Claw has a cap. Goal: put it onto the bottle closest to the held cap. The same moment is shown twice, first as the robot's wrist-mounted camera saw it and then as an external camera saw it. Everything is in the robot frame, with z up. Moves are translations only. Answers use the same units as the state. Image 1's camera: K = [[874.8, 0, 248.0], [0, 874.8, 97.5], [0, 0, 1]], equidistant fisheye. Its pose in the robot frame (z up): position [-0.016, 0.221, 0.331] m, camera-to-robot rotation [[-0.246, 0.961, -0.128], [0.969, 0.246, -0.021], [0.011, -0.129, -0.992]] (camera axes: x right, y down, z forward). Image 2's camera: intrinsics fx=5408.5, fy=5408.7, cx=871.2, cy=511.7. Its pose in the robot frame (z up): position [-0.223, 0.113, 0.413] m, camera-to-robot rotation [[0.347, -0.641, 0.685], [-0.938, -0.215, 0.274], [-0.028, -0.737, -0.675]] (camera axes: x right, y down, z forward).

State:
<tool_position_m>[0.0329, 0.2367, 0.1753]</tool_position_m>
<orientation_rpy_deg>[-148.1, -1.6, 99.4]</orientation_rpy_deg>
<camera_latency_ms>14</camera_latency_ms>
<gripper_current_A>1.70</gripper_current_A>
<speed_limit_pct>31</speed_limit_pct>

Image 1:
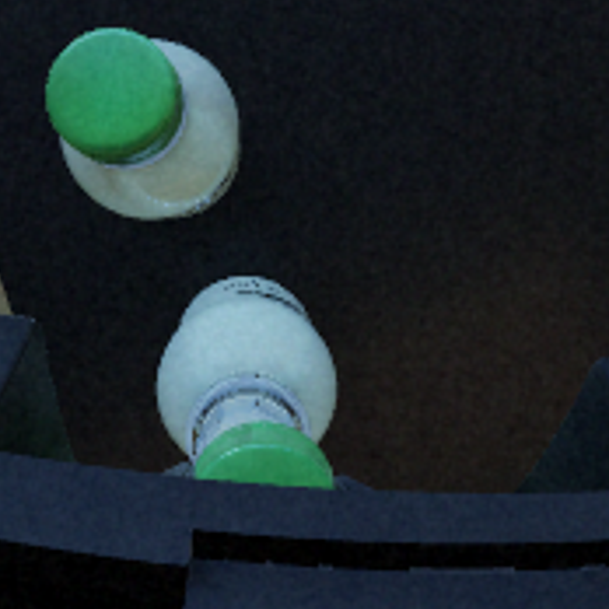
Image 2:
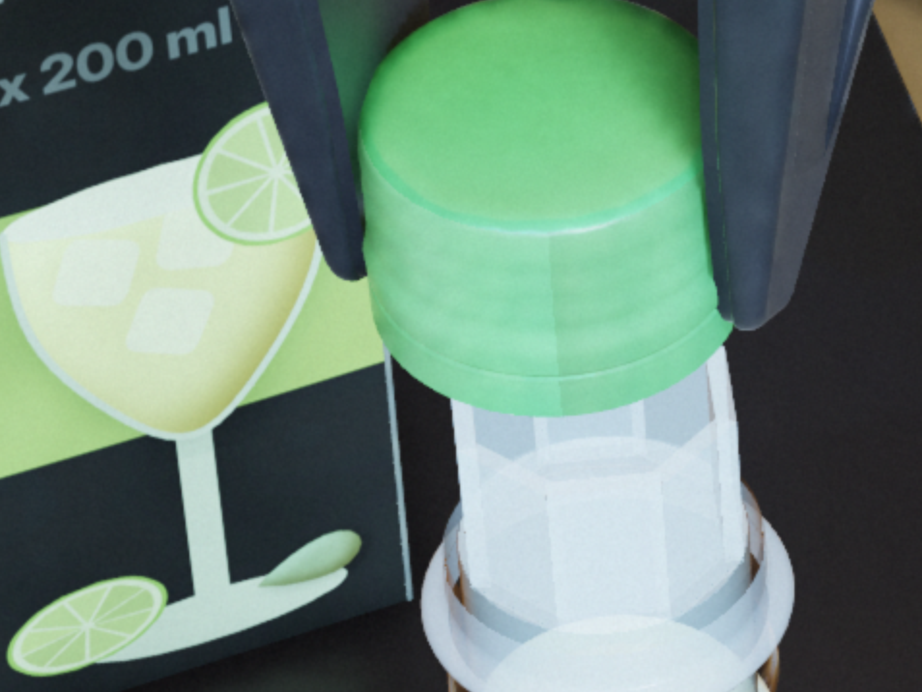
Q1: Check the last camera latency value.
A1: 14 ms
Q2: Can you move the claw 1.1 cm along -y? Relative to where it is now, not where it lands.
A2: [0.0000, -0.0110, 0.0000]
